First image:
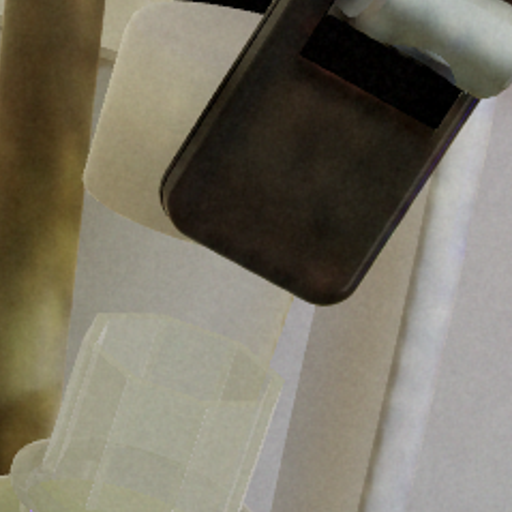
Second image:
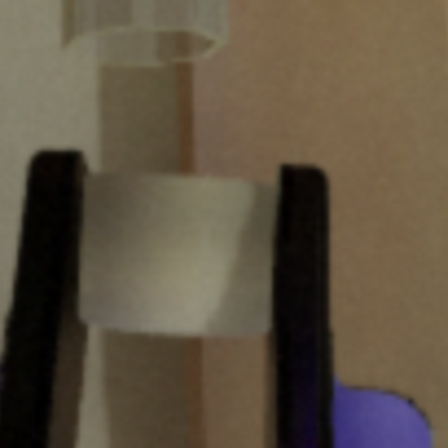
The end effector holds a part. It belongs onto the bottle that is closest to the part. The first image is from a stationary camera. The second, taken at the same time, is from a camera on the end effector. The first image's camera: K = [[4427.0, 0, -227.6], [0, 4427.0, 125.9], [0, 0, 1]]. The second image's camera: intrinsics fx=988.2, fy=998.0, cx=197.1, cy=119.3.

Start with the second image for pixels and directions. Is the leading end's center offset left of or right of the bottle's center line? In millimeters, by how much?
4.6 mm right

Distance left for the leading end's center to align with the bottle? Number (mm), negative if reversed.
4.6

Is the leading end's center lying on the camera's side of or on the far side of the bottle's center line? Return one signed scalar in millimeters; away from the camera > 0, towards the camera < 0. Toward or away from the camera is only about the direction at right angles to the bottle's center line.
3.1

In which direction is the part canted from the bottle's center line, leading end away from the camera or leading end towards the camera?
towards

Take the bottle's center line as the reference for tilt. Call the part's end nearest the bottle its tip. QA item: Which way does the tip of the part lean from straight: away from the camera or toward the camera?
The tip leans 2° toward the camera.

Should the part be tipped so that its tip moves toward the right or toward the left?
Its tip should move toward the left.

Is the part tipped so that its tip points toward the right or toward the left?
Its tip points toward the right.
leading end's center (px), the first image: (212, 213)
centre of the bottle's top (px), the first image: (184, 359)
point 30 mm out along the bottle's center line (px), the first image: (269, 103)
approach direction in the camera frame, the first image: [-0.26, 0.90, 0.34]
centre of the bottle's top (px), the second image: (145, 46)
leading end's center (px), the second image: (182, 183)
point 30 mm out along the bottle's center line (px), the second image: (151, 270)
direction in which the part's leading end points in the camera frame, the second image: [0.06, -0.99, 0.14]
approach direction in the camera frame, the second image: [-0.04, -0.98, 0.17]
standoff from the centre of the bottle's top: 18.4 mm
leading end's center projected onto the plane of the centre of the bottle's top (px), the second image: (178, 51)
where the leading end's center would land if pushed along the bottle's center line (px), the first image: (160, 370)
